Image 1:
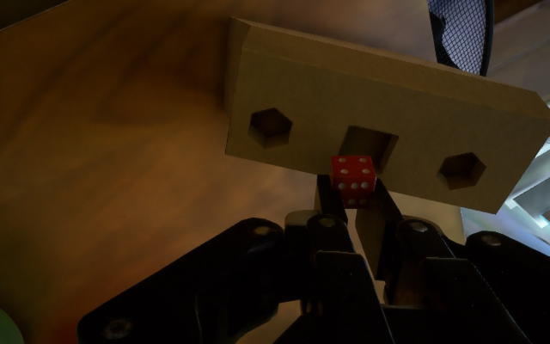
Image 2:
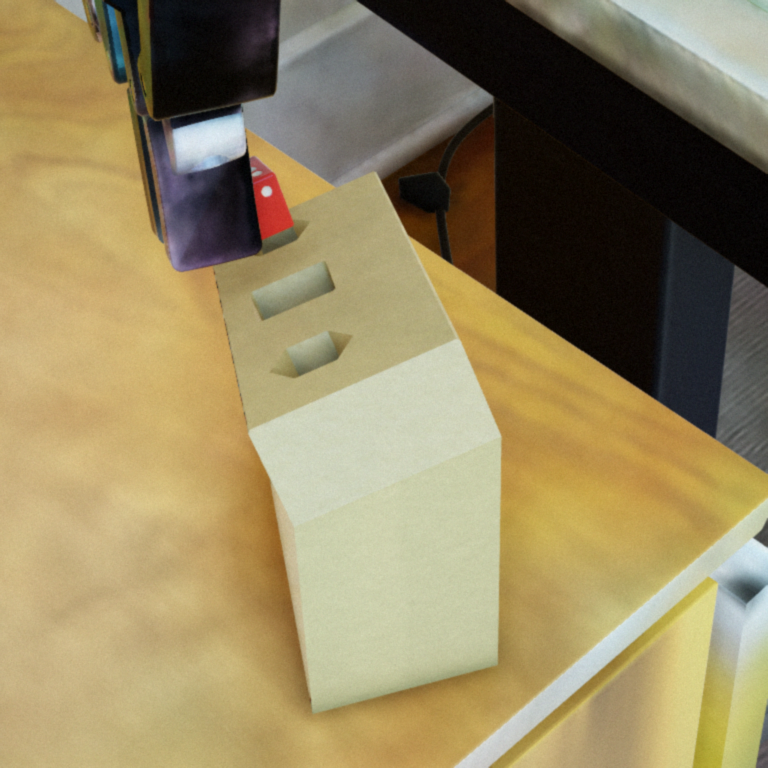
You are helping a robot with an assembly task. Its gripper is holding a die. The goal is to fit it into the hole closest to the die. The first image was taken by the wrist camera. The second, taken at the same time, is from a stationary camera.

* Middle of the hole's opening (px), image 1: (366, 150)
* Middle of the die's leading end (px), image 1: (348, 171)
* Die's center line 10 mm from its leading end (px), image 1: (352, 186)
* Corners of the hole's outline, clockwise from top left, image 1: (348, 124), (399, 135), (382, 175), (334, 164)
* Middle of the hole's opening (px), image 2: (291, 291)
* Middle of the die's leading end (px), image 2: (258, 228)
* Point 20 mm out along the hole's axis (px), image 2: (257, 217)
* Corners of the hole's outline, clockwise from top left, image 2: (249, 293), (325, 259), (336, 289), (257, 324)
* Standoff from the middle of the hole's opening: 14.9 mm
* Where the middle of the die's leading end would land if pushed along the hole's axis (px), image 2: (283, 282)
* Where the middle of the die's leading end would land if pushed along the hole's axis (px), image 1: (347, 149)

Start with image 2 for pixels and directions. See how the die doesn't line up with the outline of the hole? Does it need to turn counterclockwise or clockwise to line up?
clockwise

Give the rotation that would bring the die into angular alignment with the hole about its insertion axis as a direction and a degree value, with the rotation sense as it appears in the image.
clockwise 11.9 deg

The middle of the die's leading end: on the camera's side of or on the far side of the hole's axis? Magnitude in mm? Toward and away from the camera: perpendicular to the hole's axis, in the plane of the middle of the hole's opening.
7.4 mm to the far side

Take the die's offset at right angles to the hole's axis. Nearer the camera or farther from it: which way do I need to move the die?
Nearer the camera.

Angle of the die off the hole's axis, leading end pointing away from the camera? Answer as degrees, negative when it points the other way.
+5.3

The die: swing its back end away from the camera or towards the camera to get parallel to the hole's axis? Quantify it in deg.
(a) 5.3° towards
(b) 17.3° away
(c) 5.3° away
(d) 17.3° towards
c

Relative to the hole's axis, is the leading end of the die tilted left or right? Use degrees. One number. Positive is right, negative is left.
-4.4

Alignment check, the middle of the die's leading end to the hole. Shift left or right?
Right
